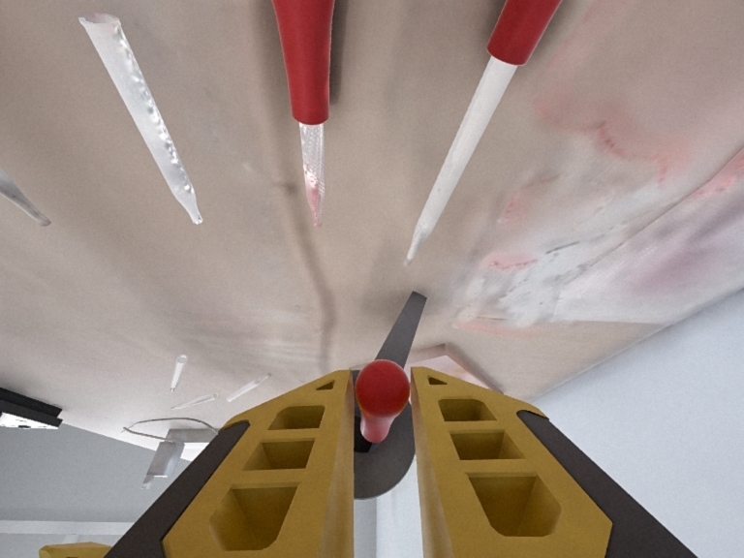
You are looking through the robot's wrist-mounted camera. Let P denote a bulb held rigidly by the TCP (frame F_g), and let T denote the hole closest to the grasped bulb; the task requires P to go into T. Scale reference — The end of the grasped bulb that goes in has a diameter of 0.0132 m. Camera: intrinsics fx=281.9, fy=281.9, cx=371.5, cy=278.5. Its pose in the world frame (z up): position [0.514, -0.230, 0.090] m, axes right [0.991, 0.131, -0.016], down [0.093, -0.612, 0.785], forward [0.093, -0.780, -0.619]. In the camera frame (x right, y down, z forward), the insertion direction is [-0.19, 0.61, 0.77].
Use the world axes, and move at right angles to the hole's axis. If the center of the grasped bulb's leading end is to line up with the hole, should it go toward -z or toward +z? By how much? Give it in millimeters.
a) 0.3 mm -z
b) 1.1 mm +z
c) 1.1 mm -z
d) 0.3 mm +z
c
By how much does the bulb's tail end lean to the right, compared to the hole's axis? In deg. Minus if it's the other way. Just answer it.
-7
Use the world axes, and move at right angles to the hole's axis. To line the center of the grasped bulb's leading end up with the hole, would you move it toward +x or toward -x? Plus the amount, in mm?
3.8 mm -x
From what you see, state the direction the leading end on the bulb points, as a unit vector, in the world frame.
[0.07, -0.99, 0.12]
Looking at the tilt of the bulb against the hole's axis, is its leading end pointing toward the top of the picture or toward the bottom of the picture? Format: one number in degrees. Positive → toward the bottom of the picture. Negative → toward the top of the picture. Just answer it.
7
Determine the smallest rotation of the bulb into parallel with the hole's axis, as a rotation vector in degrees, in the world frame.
[7, 0, -7]
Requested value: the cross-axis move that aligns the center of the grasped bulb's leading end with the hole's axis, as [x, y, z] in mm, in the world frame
[-3.8, 0.2, -1.1]
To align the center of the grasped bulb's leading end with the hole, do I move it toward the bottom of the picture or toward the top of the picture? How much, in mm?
1.2 mm up
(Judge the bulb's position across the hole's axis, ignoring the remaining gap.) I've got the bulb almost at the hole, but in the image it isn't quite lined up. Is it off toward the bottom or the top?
bottom
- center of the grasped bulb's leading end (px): (374, 427)
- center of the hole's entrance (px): (362, 426)
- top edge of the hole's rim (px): (362, 402)
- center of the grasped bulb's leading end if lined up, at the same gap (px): (364, 423)
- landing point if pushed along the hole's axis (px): (372, 430)
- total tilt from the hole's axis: 10°
